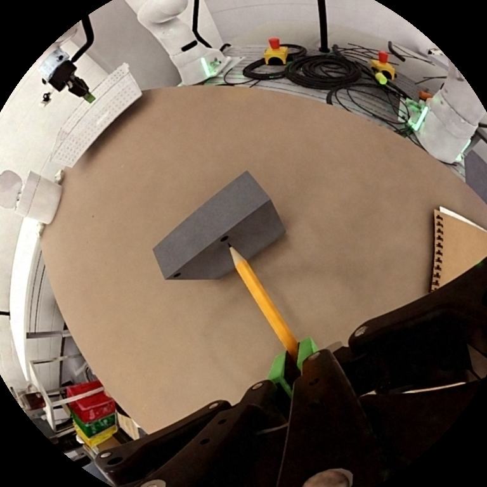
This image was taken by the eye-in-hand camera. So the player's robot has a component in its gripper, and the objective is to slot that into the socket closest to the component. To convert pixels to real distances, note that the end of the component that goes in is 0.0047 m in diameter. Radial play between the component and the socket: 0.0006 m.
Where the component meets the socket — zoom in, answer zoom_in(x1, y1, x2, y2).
zoom_in(180, 220, 280, 320)
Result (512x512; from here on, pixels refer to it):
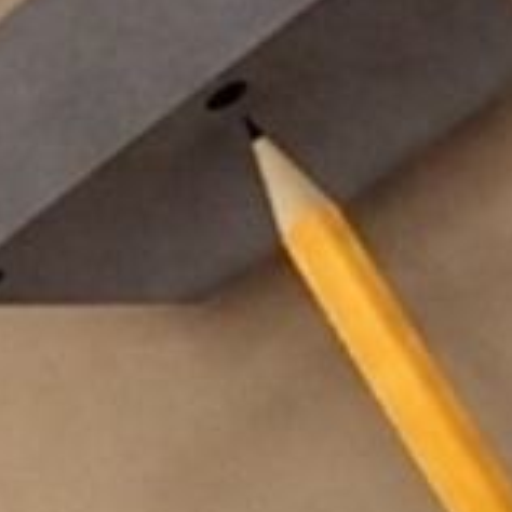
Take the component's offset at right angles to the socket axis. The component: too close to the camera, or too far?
Too far
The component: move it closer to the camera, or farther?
Closer
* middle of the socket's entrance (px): (227, 95)
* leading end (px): (244, 114)
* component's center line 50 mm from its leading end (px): (463, 472)
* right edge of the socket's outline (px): (248, 82)
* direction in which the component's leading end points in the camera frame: [-0.51, -0.80, 0.32]
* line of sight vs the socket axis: 67°
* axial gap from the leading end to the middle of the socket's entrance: 2 mm
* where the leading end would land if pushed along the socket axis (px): (236, 102)
